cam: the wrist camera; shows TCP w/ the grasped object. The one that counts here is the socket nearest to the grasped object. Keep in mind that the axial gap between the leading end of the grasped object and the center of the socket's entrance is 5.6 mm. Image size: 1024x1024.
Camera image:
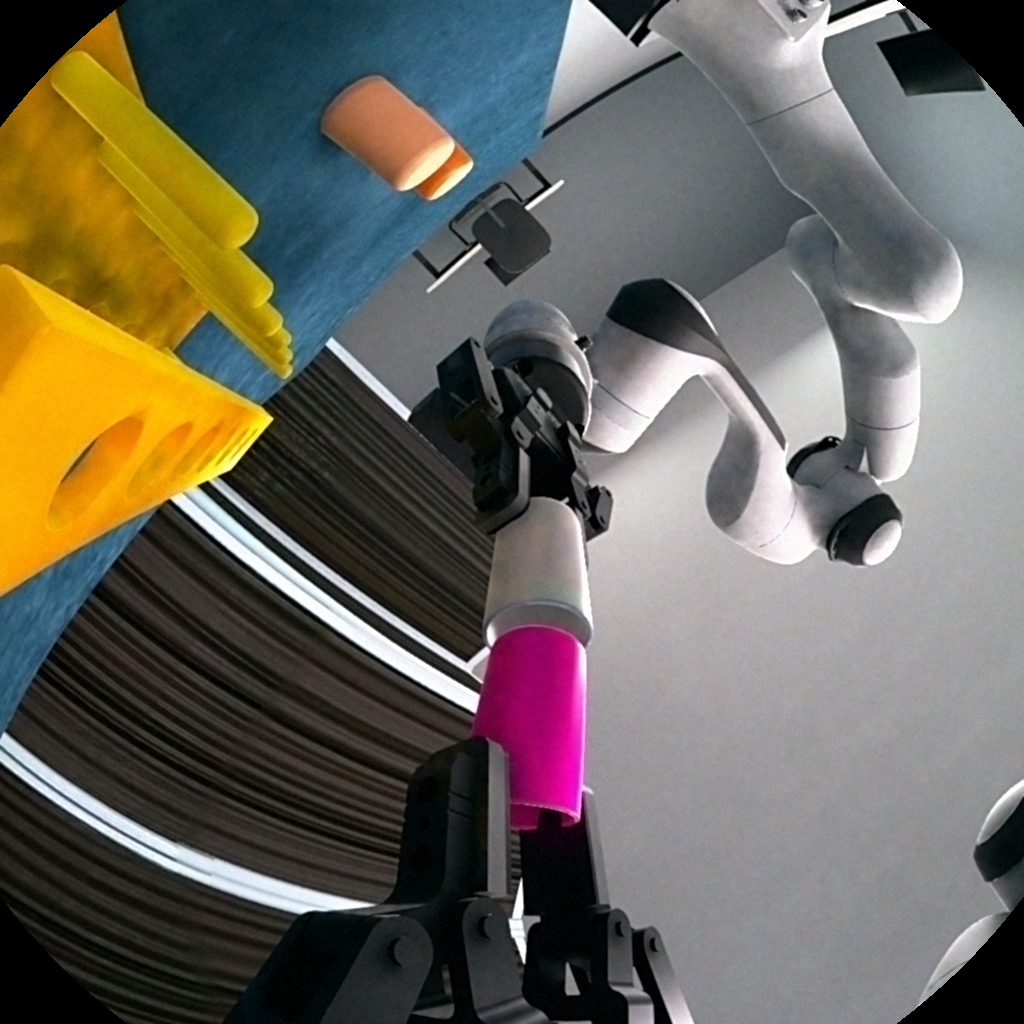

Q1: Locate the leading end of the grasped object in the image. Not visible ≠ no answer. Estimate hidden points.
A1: (538, 648)

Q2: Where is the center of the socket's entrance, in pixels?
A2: (537, 637)

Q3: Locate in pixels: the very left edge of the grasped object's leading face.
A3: (495, 645)

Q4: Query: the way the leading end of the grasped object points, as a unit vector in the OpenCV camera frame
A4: [0.11, -0.60, 0.79]

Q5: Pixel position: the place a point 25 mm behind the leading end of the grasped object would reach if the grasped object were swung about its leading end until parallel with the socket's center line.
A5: (539, 719)

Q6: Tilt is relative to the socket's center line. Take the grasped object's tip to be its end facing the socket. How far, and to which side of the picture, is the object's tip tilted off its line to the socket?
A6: 4° to the right

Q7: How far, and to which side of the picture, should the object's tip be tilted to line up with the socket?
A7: 4° to the left
